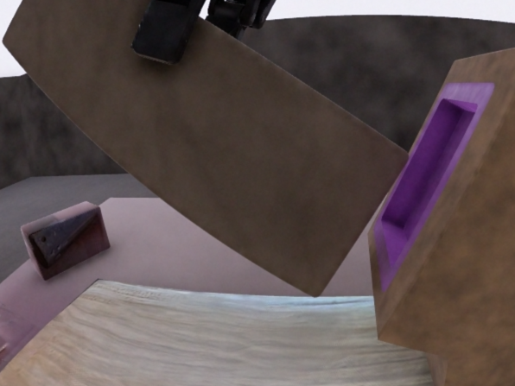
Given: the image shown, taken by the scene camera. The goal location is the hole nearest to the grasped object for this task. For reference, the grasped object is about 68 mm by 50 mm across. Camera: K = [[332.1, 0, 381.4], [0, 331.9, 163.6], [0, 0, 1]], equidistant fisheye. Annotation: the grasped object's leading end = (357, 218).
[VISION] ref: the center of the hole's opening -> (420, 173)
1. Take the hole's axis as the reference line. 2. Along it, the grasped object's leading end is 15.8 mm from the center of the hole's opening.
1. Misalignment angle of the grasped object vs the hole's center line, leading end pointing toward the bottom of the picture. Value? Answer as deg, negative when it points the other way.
9
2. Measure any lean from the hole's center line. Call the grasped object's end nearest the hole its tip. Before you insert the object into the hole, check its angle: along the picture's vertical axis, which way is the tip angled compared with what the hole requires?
Down
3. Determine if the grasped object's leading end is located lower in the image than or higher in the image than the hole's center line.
lower
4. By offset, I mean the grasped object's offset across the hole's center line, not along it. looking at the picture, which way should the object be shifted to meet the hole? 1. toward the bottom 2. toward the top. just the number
2
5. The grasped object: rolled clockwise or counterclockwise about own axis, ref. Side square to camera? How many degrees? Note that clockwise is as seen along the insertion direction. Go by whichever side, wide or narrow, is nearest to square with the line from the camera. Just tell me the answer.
7 degrees clockwise
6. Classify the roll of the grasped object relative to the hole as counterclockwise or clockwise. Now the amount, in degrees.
12 degrees counterclockwise
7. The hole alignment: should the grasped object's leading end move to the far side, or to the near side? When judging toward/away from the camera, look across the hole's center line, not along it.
near side
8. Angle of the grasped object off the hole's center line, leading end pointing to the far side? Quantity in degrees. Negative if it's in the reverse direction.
1
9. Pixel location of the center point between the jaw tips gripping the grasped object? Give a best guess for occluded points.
(178, 78)
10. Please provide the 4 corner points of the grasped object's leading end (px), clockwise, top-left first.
(387, 153), (413, 156), (318, 301), (318, 260)
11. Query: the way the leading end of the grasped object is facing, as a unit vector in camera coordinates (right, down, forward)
[0.82, 0.54, 0.17]
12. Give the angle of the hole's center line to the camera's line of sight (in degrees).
73
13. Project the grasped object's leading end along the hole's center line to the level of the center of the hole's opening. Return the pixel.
(389, 231)
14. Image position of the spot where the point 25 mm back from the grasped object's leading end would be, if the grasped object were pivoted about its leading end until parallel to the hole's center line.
(305, 195)
